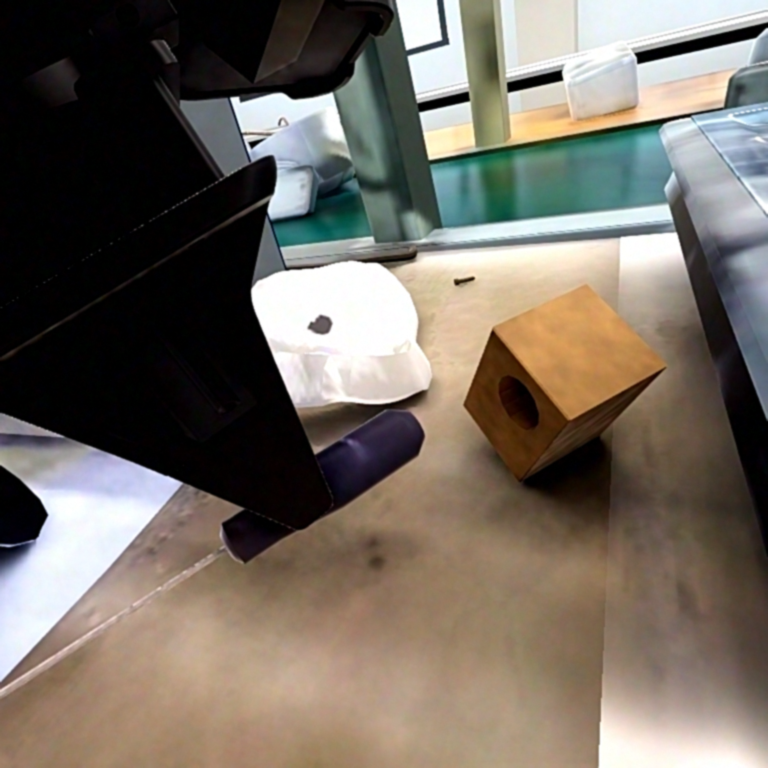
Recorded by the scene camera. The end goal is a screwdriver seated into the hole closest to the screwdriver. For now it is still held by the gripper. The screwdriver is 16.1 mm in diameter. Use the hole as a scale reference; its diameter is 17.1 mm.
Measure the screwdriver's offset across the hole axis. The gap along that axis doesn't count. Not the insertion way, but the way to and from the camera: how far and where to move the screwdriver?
7 mm closer to the camera
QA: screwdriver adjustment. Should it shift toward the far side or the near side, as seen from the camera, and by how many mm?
Near side, 7 mm
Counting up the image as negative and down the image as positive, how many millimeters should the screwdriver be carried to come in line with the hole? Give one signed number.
+8 mm
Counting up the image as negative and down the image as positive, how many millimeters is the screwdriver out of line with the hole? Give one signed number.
-8 mm
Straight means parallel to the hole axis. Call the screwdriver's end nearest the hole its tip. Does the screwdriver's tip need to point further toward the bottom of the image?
Yes
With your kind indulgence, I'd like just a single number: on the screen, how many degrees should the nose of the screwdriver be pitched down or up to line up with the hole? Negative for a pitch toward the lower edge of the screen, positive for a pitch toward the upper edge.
-6°
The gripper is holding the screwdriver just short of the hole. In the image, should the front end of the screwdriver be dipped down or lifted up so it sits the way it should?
down
